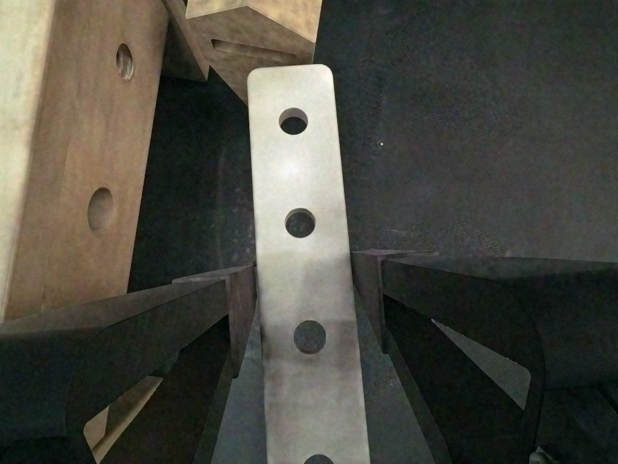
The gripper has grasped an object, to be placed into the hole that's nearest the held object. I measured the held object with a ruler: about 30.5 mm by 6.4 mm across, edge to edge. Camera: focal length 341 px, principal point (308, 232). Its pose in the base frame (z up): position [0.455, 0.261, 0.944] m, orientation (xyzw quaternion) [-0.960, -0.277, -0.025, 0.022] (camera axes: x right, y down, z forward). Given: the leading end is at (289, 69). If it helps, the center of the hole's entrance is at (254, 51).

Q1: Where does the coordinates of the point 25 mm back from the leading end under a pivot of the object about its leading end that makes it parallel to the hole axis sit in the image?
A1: (279, 137)
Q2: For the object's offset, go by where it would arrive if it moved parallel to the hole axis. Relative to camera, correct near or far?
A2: Far
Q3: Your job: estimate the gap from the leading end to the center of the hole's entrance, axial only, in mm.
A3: 5.9 mm
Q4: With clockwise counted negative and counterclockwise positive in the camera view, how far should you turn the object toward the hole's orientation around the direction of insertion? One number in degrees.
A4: -3°
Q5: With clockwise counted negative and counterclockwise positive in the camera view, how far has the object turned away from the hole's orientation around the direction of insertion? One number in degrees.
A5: +3°
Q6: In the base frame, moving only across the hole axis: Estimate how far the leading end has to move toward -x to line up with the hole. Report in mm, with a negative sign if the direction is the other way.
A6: +12.9
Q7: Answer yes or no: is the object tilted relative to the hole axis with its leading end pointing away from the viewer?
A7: Yes
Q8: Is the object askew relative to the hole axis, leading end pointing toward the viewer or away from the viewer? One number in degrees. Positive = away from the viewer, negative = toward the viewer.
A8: +10
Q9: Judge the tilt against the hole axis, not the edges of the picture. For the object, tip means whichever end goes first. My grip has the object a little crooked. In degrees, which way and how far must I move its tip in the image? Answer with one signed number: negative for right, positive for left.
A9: -11°
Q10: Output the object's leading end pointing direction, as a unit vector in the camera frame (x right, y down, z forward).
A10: [-0.08, -0.98, 0.17]
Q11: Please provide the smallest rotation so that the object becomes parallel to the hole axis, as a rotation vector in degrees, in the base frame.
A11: [8, 3, -12]
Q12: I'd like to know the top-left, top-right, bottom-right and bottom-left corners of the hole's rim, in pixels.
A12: (210, 38), (296, 54), (295, 64), (214, 49)
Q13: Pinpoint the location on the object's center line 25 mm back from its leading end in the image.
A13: (294, 134)
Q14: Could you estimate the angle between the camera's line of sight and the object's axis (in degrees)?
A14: 54°
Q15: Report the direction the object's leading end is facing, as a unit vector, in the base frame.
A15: [-0.58, 0.80, -0.15]
